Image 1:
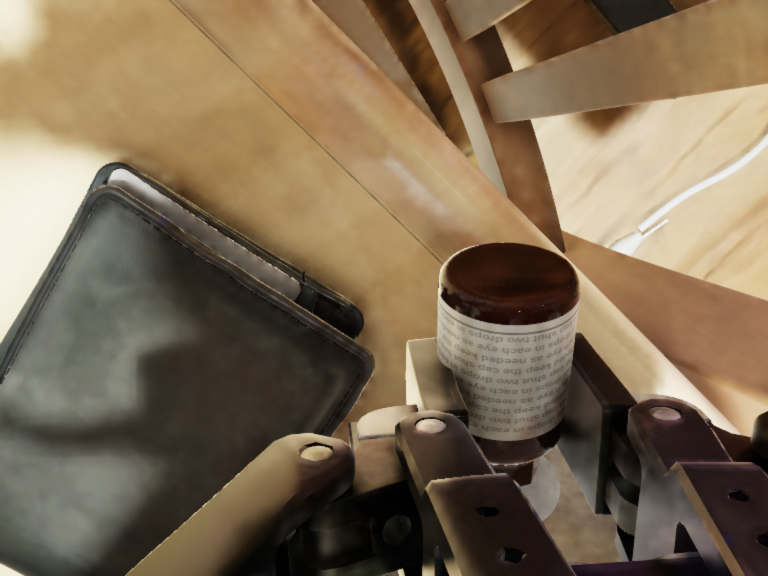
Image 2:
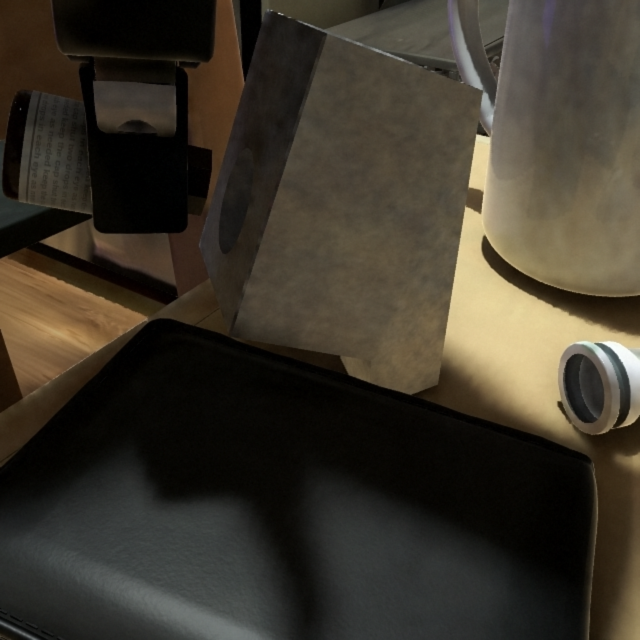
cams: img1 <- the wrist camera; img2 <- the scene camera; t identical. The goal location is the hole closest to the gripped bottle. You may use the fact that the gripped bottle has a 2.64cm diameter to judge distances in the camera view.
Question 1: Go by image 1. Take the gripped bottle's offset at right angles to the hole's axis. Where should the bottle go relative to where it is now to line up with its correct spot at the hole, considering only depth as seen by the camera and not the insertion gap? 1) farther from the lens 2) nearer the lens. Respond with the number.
1

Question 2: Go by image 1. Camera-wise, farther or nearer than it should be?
Nearer

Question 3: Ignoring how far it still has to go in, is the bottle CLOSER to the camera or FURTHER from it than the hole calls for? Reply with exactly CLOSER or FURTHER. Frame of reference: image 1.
CLOSER

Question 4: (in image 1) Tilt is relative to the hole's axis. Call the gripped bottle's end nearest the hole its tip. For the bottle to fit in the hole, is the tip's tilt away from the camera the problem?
No

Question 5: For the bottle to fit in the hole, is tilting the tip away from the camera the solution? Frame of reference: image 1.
Yes

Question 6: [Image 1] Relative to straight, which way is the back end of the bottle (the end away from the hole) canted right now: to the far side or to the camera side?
Far side
